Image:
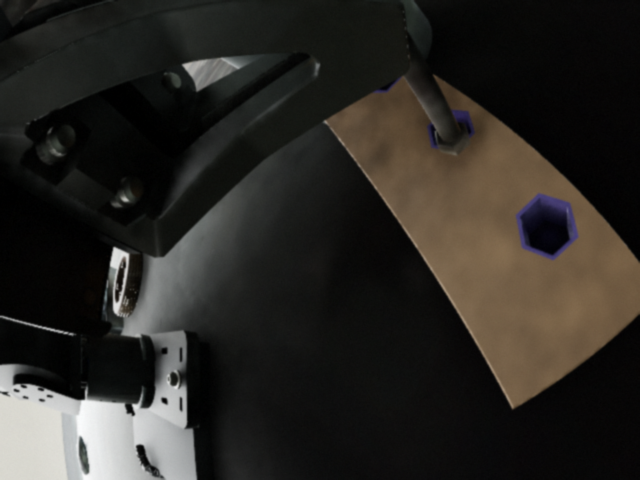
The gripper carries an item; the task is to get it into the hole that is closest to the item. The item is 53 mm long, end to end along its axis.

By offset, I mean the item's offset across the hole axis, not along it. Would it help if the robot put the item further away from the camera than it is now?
Yes
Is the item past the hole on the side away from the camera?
No
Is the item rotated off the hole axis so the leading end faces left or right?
left
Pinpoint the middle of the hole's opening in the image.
(450, 129)
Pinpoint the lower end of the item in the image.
(454, 142)
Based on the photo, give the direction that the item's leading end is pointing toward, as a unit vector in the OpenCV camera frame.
[0.60, 0.29, 0.74]
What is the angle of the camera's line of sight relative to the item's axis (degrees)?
37°
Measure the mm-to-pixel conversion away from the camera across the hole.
2.8
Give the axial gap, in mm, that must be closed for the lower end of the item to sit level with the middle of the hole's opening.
3.2 mm
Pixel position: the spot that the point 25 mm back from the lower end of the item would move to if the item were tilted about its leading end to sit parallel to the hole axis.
(407, 82)
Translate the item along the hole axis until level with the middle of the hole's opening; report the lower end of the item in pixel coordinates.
(459, 147)
